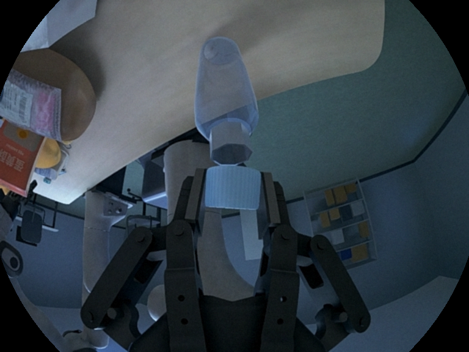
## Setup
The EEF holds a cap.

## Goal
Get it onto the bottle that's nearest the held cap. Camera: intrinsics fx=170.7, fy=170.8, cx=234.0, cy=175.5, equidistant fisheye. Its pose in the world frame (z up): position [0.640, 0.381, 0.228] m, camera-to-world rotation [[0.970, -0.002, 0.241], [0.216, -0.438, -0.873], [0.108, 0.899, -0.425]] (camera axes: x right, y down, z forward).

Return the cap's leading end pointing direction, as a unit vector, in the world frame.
[0.10, 0.27, -0.96]
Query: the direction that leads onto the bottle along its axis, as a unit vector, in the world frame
[0.00, 0.00, -1.00]
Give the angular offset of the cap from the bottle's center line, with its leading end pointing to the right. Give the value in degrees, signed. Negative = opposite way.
10
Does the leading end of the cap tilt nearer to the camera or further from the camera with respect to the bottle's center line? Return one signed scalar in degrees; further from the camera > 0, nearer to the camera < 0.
-14
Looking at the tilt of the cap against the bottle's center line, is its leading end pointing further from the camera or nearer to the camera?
nearer
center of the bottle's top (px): (231, 155)
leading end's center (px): (233, 172)
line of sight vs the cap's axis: 77°
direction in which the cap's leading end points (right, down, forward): [0.06, -0.98, 0.20]
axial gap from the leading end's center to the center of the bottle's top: 12.7 mm
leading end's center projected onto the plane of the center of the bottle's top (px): (231, 155)
